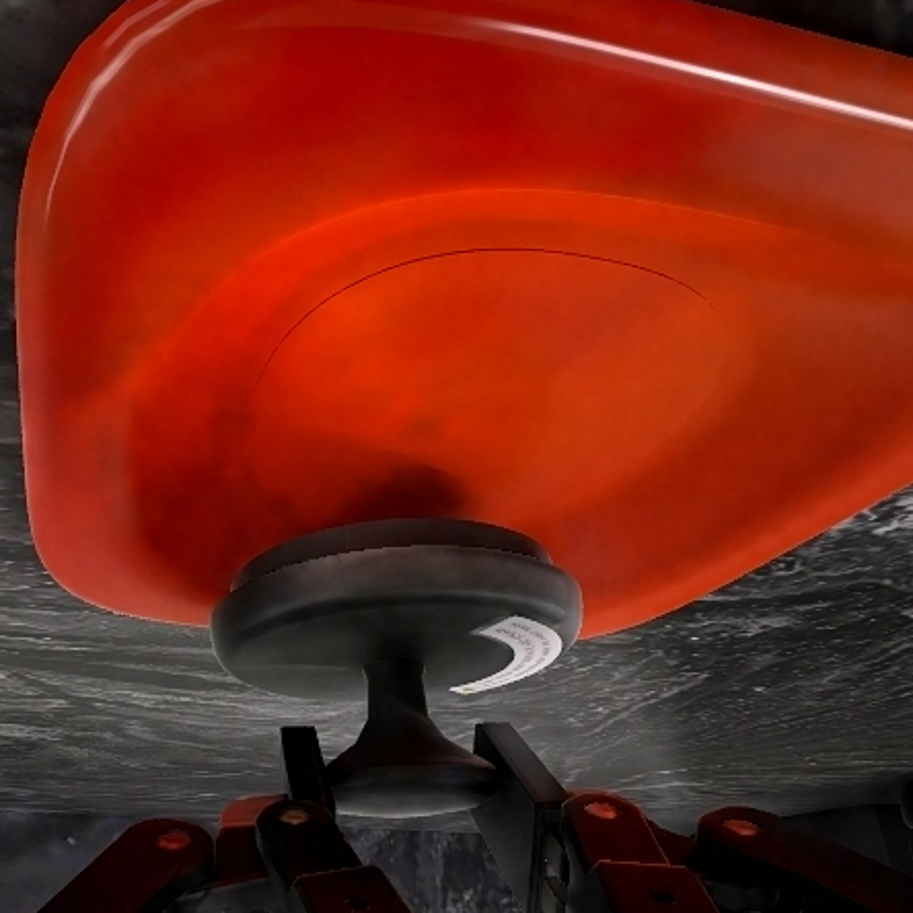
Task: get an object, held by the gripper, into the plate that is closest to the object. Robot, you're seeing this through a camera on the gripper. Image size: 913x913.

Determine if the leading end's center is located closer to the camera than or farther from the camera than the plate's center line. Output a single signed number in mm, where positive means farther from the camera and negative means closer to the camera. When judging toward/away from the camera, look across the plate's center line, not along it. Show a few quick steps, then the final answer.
Leading end at (387, 589), plate at (474, 496)
Gap along the axis ≈ 1.6 mm
Pushed straight in, it lands at (386, 582)
Its miss has a component of 74.8 px farther from the camera
Scale that way ≈ 2.28 px/mm
Offset = 74.8 / 2.28 = 32.8 mm
So: +32.8
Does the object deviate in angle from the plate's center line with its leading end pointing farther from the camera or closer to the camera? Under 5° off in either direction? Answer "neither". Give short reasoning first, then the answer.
Leading end at (387, 589)
30 mm back along its center line: (398, 729)
If it were straight, that would be at (398, 728)
The difference has a component of 1.1 px farther from the camera
At about 1.24 px/mm, that's 1.1 / 1.24 = 0.9 mm
Its rear end leans asin(0.9 / 30) = 2° that way, so its leading end points closer to the camera
So: neither
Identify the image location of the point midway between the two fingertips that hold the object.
(392, 767)
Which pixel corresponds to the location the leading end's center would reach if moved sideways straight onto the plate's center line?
(475, 504)
